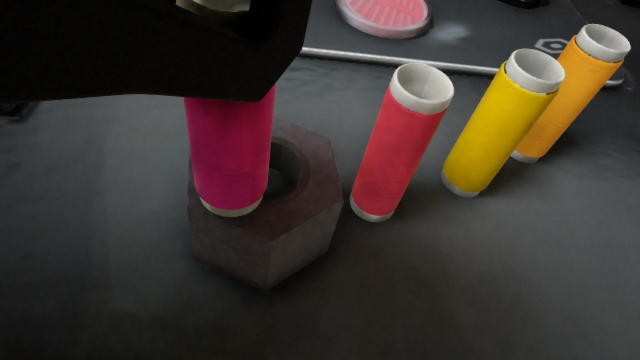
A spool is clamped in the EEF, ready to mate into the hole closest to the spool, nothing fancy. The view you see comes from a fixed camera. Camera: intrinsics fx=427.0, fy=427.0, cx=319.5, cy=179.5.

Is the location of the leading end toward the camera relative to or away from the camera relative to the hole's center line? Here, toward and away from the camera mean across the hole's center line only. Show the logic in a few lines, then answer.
Leading end at [231, 191], hole at [265, 168]
Gap along the axis ≈ 0.9 mm
Pushed straight in, it lands at [231, 193]
Its miss has a component of 26.6 px toward the camera
Scale that way ≈ 2.83 px/mm
Offset = 26.6 / 2.83 = 9.4 mm
Final answer: Toward

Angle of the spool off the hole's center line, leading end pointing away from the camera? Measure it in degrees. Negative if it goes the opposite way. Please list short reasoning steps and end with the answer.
Leading end at [231, 191]
50 mm back along its center line: [228, 25]
If it were straight, that would be at [230, 25]
The difference has a component of 0.0 px toward the camera
At about 3.19 px/mm, that's 0.0 / 3.19 = 0.0 mm
Its rear end leans asin(0.0 / 50) = 0° that way
Final answer: 0

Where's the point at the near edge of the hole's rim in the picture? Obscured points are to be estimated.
[264, 198]

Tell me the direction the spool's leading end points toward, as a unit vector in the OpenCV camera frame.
[-0.15, 0.61, 0.77]

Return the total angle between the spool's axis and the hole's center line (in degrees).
0
